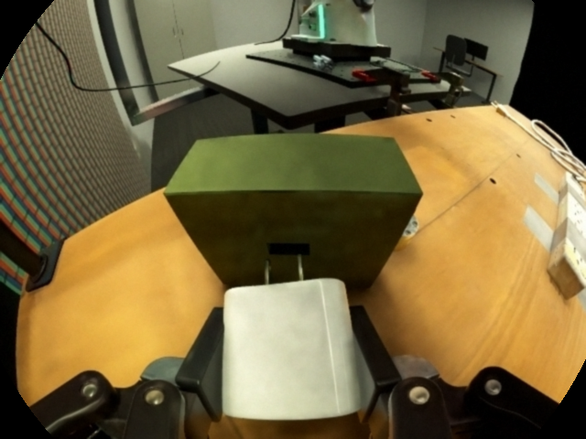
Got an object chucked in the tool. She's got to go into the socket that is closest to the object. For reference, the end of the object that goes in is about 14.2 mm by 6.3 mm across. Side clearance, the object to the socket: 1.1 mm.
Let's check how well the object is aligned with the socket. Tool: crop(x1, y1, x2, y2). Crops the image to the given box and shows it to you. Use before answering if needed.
crop(190, 210, 380, 400)
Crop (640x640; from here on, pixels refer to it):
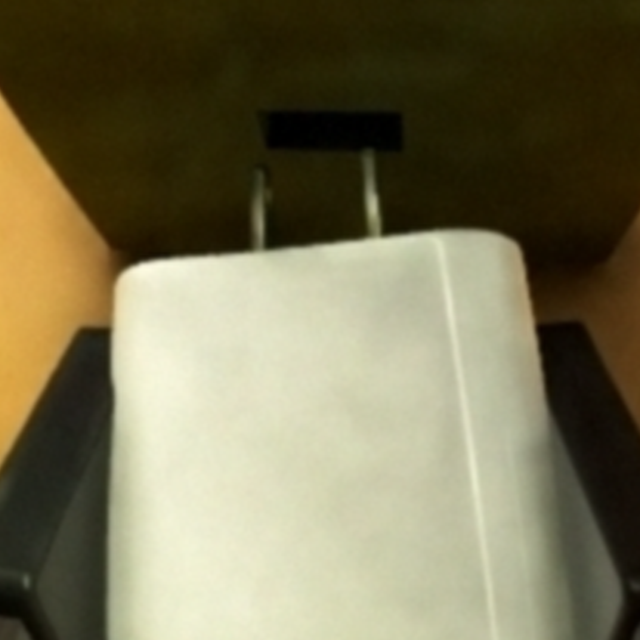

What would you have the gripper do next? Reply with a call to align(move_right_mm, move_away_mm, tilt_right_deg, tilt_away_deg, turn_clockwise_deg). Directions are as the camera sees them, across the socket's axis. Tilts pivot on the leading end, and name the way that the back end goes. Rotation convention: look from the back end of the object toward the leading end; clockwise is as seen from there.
align(1.5, -4.6, -7, -1, 6)

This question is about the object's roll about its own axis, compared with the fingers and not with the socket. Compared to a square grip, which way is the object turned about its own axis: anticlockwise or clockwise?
anticlockwise
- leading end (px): [315, 162]
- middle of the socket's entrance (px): [331, 131]
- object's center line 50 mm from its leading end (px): [342, 607]
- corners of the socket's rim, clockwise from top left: [255, 109], [404, 112], [402, 152], [265, 148]
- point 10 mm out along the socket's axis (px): [325, 210]
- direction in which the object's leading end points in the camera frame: [-0.06, -0.78, 0.62]
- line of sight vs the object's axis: 61.2 deg
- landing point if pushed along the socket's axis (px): [316, 151]
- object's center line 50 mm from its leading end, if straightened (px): [280, 607]
